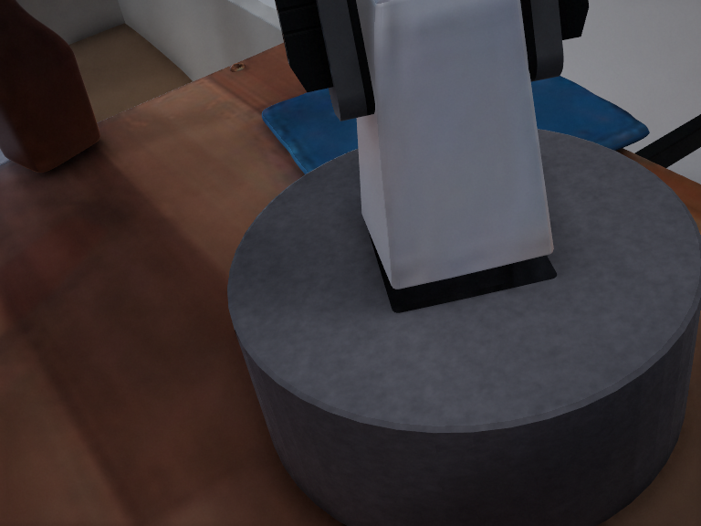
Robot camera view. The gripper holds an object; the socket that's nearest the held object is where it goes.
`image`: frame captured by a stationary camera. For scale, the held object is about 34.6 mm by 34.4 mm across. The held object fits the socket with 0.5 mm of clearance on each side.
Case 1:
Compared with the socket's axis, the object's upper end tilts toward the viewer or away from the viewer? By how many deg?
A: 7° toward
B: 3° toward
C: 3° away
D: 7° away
D
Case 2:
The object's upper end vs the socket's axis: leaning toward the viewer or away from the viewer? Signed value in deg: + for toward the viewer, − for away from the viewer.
-7
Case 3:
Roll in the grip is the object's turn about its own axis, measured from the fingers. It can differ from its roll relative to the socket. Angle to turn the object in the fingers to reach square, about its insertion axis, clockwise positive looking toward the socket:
+2°
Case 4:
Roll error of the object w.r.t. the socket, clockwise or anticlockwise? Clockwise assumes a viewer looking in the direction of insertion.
anticlockwise
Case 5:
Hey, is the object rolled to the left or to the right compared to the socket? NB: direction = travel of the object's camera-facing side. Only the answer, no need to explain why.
right
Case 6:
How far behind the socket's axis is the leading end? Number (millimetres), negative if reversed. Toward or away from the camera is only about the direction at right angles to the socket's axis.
-0.3
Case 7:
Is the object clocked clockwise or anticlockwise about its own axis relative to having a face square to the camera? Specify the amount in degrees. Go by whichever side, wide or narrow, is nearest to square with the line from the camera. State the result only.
anticlockwise, 13°
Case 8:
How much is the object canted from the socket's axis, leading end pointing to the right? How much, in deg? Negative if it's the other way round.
0
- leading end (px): [451, 233]
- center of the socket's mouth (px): [454, 245]
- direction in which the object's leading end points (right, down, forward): [0.15, 0.83, 0.53]
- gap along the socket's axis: 3.7 mm
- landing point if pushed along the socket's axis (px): [452, 246]
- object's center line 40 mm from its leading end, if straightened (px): [435, 68]
